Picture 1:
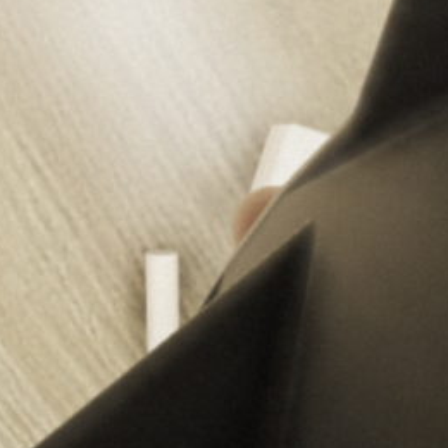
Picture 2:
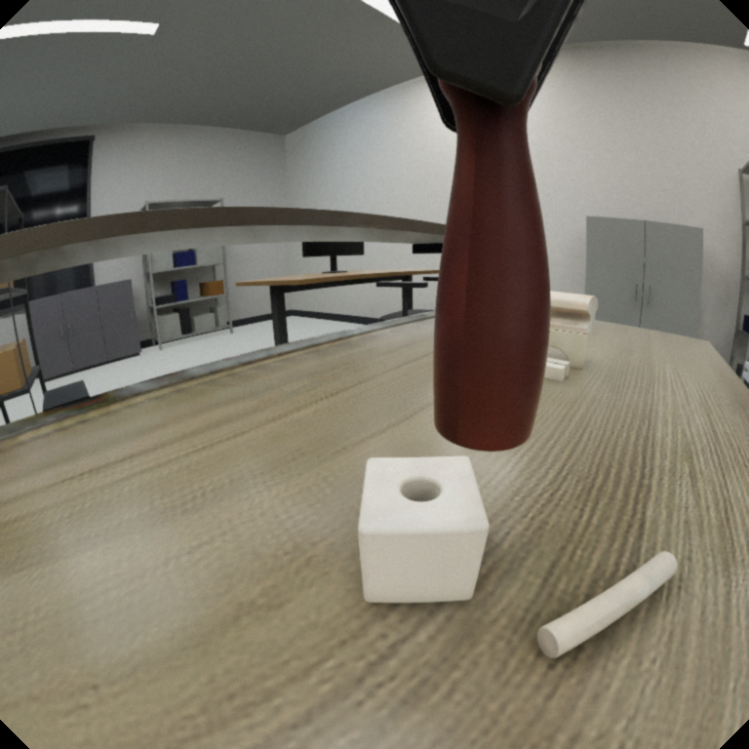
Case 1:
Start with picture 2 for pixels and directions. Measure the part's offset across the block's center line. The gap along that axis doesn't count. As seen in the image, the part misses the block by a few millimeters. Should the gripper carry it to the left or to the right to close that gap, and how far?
To the left, 11.6 mm
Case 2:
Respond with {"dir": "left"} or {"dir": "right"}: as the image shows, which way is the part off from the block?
{"dir": "right"}
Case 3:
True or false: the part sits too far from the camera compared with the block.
False
